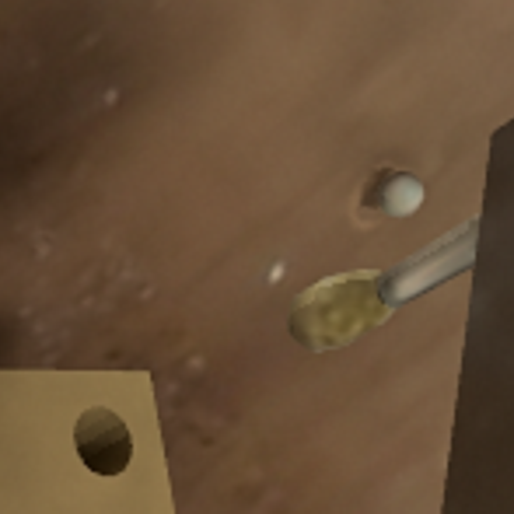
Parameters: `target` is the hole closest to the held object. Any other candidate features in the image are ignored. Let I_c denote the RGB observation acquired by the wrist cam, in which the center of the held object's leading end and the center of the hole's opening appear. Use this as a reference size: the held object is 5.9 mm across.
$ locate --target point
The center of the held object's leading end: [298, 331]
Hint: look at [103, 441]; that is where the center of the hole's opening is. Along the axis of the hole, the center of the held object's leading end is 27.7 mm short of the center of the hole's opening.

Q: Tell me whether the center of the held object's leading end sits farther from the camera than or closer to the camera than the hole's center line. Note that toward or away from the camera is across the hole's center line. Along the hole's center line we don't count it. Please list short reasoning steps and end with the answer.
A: Leading end at [298, 331], hole at [103, 441]
Gap along the axis ≈ 27.7 mm
Pushed straight in, it lands at [92, 450]
Its miss has a component of 13.5 px closer to the camera
Scale that way ≈ 8.52 px/mm
Offset = 13.5 / 8.52 = 1.6 mm
=> closer
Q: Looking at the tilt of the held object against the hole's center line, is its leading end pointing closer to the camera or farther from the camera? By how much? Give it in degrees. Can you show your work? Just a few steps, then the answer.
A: If it were straight, the held object would be seen about 49° from end-on
It's seen about 50° from end-on
Its back end leans 50 - 49 = 1° farther from the camera, so its leading end points closer to the camera
=> closer, 1 degree
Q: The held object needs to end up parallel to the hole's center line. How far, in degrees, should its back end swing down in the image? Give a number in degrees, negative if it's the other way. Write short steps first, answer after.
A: Leading end at [298, 331]
20 mm back along its center line: [466, 233]
If it were straight, that would be at [466, 234]
The difference has a component of 0.8 px up in the image
At about 12.35 px/mm, that's 0.8 / 12.35 = 0.1 mm
Its back end leans asin(0.1 / 20) = 0° that way
=> 0
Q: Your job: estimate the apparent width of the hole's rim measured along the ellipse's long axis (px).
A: 72 px
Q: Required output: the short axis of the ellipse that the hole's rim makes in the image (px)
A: 55 px
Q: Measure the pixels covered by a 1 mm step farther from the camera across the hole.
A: 8.4
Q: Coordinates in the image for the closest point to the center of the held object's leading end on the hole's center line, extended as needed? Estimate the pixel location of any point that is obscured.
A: [308, 323]
